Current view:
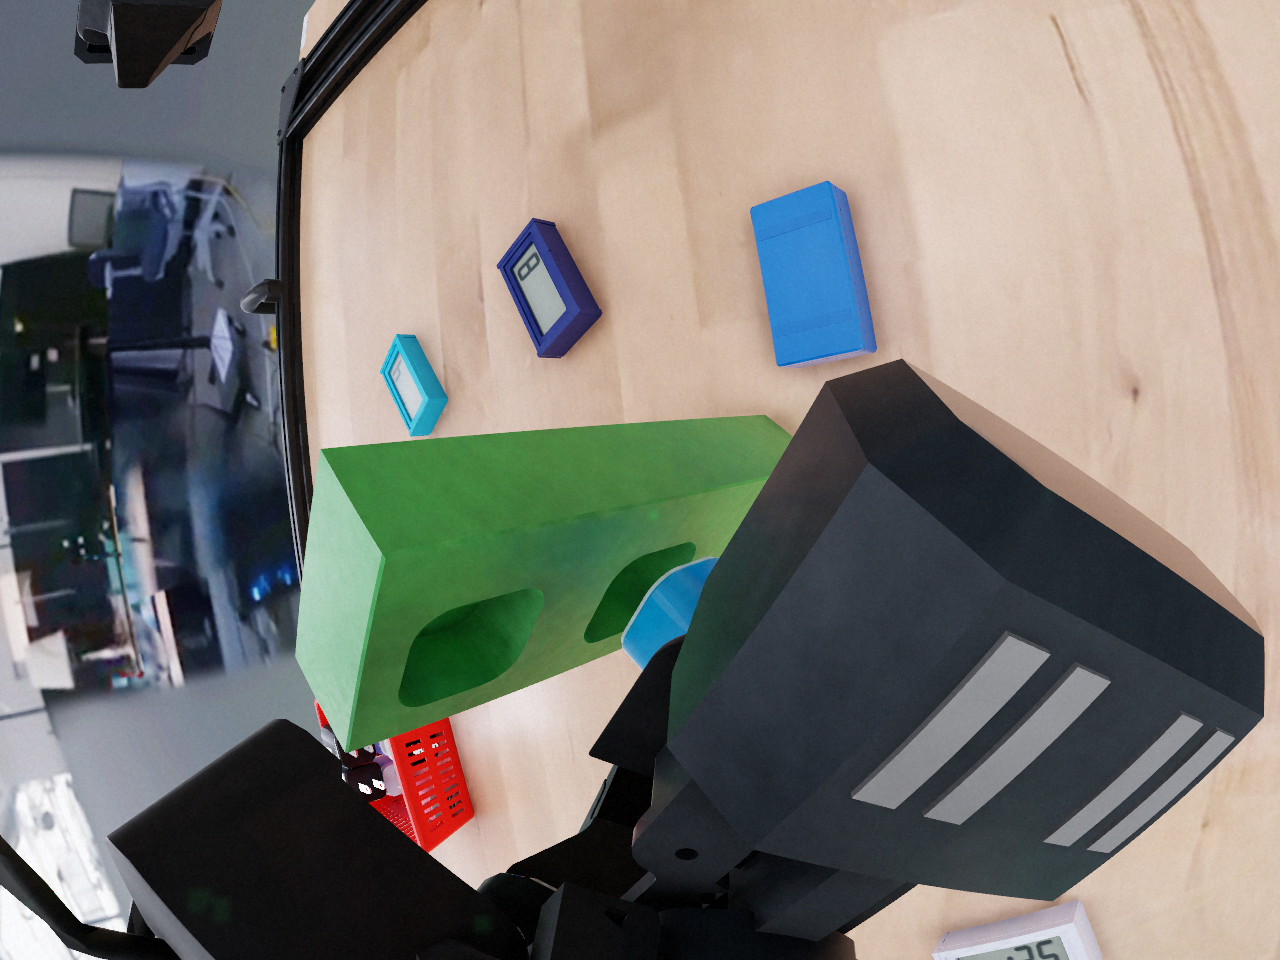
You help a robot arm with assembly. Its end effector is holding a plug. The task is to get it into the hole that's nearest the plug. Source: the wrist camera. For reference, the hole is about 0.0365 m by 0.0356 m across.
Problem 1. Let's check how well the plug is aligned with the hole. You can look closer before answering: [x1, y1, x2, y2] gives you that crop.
[500, 420, 760, 680]
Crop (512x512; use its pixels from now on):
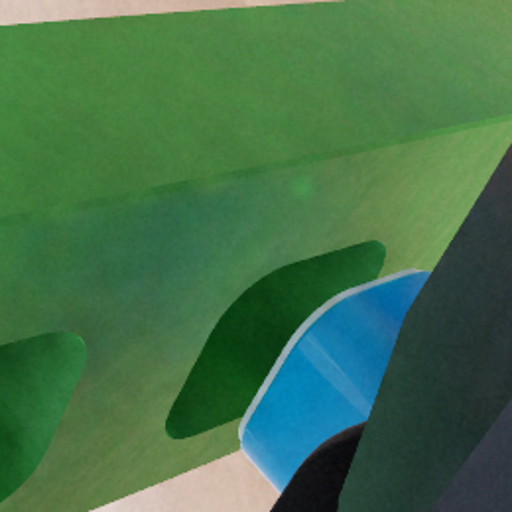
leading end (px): (326, 350)
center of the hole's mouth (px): (278, 341)
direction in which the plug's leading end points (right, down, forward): [-0.66, -0.60, 0.46]
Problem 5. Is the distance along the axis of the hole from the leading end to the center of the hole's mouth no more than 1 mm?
no
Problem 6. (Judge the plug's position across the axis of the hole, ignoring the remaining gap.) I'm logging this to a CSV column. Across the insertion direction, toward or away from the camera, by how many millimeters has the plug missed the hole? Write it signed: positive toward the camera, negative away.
11.7
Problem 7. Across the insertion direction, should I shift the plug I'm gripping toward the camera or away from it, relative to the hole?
I should shift it away from the camera.
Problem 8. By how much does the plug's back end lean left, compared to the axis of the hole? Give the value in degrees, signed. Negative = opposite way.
-1
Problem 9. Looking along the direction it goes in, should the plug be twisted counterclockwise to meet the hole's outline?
Yes.
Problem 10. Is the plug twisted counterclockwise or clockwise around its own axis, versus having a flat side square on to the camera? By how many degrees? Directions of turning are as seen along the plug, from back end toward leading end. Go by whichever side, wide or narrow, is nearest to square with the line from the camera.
counterclockwise, 36°
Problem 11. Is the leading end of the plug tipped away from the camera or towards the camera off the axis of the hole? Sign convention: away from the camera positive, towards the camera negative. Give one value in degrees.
-1
